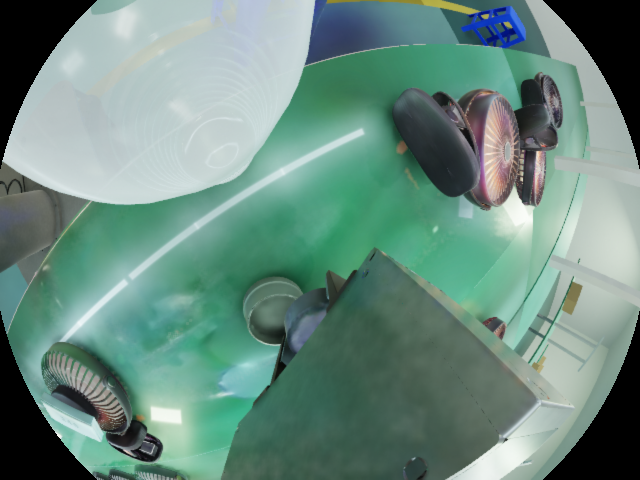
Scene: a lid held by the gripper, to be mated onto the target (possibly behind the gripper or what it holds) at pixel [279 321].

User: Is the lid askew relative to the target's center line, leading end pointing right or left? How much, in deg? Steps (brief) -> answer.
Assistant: Leading end at (322, 319)
10 mm back along its center line: (325, 327)
If it were straight, that would be at (326, 326)
The difference has a component of 1.5 px left
At about 1.27 px/mm, that's 1.5 / 1.27 = 1.2 mm
Its back end leans asin(1.2 / 10) = 7° that way, so its leading end points right
=> right, 7°
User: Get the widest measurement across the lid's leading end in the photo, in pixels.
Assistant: 75 px
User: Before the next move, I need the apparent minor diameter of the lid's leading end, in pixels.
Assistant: 56 px
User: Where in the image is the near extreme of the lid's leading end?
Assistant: (310, 290)
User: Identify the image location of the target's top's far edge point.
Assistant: (290, 342)
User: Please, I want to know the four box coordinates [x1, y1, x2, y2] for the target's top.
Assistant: [246, 293, 310, 345]
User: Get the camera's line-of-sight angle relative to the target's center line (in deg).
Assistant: 37°
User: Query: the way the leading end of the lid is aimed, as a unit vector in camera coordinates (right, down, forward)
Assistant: [-0.23, -0.31, 0.92]
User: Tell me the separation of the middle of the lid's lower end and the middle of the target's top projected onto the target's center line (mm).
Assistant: 22.4 mm
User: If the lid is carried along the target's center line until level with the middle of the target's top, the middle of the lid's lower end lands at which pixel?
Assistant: (313, 306)
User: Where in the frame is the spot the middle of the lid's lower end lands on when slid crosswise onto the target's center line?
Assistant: (284, 336)
